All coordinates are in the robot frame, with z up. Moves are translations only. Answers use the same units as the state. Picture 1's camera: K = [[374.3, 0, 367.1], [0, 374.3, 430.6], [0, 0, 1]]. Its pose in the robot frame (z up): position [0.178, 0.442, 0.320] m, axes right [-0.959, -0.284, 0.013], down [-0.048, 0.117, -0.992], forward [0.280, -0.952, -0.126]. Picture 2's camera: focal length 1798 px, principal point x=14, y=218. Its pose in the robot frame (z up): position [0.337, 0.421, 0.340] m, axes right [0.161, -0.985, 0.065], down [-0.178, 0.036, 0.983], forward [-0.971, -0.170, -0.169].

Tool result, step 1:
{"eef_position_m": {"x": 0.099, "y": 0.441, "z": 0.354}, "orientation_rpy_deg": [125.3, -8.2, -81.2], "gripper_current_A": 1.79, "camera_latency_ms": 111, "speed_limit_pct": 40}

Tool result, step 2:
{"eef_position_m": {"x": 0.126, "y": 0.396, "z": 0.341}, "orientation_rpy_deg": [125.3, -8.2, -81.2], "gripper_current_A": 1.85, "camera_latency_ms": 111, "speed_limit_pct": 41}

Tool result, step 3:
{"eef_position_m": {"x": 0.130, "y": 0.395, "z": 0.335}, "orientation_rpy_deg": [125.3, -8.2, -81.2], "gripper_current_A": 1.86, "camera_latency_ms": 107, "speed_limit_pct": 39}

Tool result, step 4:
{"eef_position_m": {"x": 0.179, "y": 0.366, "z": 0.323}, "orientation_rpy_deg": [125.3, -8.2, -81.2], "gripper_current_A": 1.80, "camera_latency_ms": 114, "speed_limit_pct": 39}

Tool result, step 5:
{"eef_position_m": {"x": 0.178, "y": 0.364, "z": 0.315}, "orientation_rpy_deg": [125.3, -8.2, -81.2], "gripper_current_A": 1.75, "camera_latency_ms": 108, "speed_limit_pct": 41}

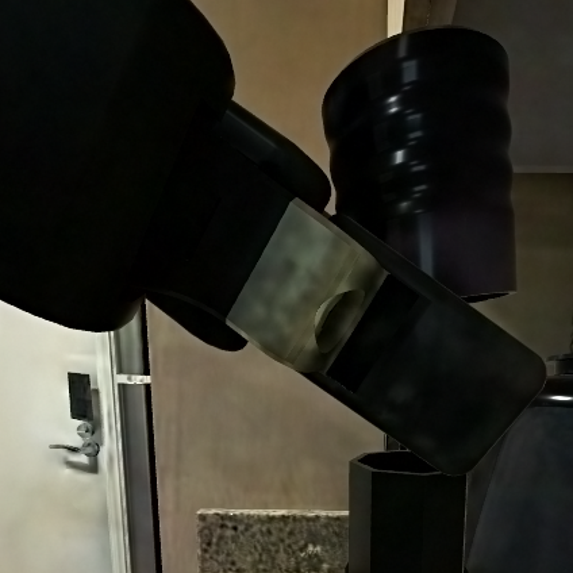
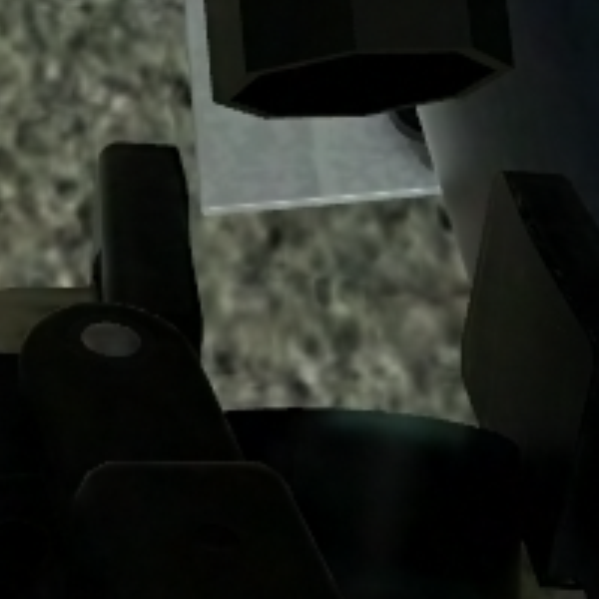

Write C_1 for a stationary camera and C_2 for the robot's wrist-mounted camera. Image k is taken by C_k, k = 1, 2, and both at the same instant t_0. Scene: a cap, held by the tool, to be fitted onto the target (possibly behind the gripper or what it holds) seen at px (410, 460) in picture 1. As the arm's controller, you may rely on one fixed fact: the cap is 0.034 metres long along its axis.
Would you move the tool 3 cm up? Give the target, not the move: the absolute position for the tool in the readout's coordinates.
{"x": 0.178, "y": 0.364, "z": 0.345}
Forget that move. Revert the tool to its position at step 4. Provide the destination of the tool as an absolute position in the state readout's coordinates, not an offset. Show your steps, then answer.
Now at {"x": 0.178, "y": 0.364, "z": 0.315}
Move by {"x": 0.001, "y": 0.002, "z": 0.008}
x: 0.178 + 0.001 = 0.179
y: 0.364 + 0.002 = 0.366
z: 0.315 + 0.008 = 0.323
Answer: {"x": 0.179, "y": 0.366, "z": 0.323}
